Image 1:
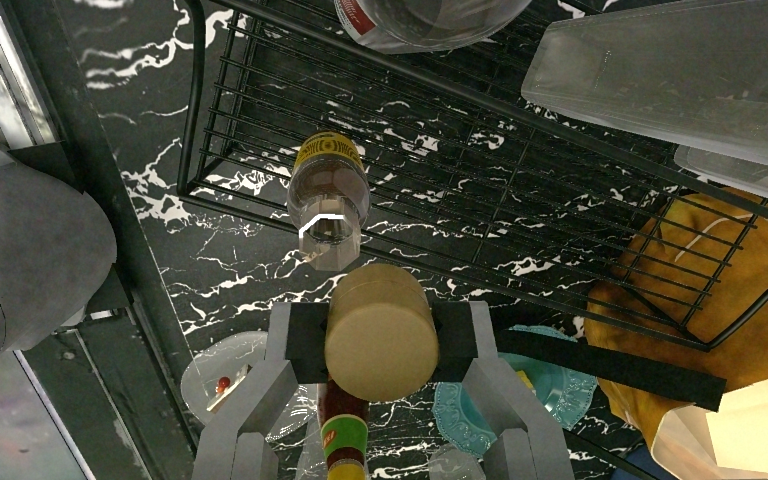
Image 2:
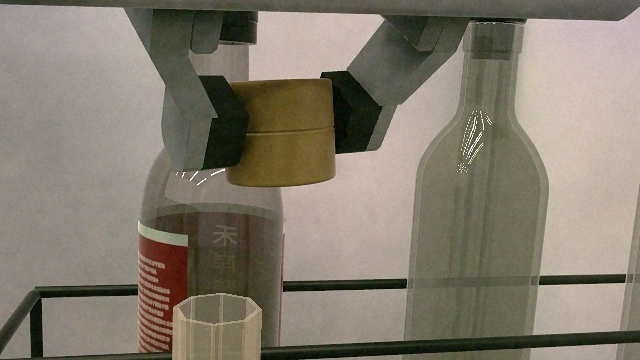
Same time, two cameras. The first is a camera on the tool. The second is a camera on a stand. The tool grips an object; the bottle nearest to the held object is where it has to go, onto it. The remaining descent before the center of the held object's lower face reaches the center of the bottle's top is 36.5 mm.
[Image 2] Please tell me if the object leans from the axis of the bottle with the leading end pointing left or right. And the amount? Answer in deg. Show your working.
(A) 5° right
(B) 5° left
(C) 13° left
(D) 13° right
Leading end at (281, 179)
20 mm back along its center line: (277, 103)
If it were straight, that would be at (284, 103)
The difference has a component of 6.6 px left
At about 3.82 px/mm, that's 6.6 / 3.82 = 1.7 mm
Its tail end leans asin(1.7 / 20) = 5° that way, so its leading end points right
=> A
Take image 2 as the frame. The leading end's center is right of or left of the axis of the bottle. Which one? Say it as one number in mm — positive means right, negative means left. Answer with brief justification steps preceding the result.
Leading end at (281, 179), bottle at (217, 308)
Gap along the axis ≈ 36.5 mm
Pushed straight on, it lands at (275, 308)
Its miss has a component of 57.9 px right
Scale that way ≈ 3.65 px/mm
Offset = 57.9 / 3.65 = 15.9 mm
=> 15.9
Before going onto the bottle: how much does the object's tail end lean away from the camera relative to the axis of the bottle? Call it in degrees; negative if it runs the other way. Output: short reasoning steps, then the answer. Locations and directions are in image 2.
If it were straight, the object would be seen about 81° from end-on
It's seen about 82° from end-on
Its tail end leans 82 - 81 = 1° away from the camera, so its leading end points towards the camera
=> 1
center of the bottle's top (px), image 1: (329, 243)
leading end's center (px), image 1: (378, 307)
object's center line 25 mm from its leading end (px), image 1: (382, 353)
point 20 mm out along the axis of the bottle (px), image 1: (330, 266)
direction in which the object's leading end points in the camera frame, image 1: [-0.05, -0.32, 0.95]
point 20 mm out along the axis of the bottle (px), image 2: (219, 237)
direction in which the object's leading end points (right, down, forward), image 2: [0.04, 0.99, 0.15]
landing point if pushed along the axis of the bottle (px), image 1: (368, 258)
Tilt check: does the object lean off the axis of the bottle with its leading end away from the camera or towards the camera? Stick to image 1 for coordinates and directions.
away
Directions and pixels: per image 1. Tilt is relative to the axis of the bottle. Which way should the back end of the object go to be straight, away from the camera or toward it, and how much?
Away from the camera, 4 degrees.
